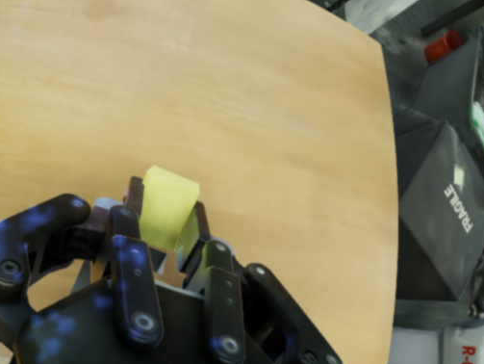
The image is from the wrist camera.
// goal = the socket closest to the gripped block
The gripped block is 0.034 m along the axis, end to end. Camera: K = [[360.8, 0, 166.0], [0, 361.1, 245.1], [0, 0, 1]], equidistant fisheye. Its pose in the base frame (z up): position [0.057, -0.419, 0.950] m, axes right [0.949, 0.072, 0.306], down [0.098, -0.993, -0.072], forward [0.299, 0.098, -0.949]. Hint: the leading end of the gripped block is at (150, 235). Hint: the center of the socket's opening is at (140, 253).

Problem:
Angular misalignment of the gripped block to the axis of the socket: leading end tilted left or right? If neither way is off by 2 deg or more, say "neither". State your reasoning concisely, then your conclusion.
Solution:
Leading end at (150, 235)
30 mm back along its center line: (172, 184)
If it were straight, that would be at (175, 186)
The difference has a component of 3.9 px left
At about 1.96 px/mm, that's 3.9 / 1.96 = 2.0 mm
Its tail end leans asin(2.0 / 30) = 4° that way, so its leading end points right
Final answer: right
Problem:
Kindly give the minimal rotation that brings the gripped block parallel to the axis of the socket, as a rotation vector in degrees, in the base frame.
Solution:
[2, 1, -3]
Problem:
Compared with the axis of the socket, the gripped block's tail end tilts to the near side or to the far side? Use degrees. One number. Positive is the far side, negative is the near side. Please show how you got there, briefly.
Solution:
If it were straight, the gripped block would be seen about 71° from end-on
It's seen about 72° from end-on
Its tail end leans 72 - 71 = 1° to the far side, so its leading end points to the near side
Final answer: 1
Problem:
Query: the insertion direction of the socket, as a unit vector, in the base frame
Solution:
[-0.24, -0.83, -0.51]
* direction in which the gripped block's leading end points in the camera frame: [-0.39, 0.87, 0.32]
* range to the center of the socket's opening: 19.5 cm
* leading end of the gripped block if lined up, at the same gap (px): (149, 236)
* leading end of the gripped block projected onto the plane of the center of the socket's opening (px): (141, 252)
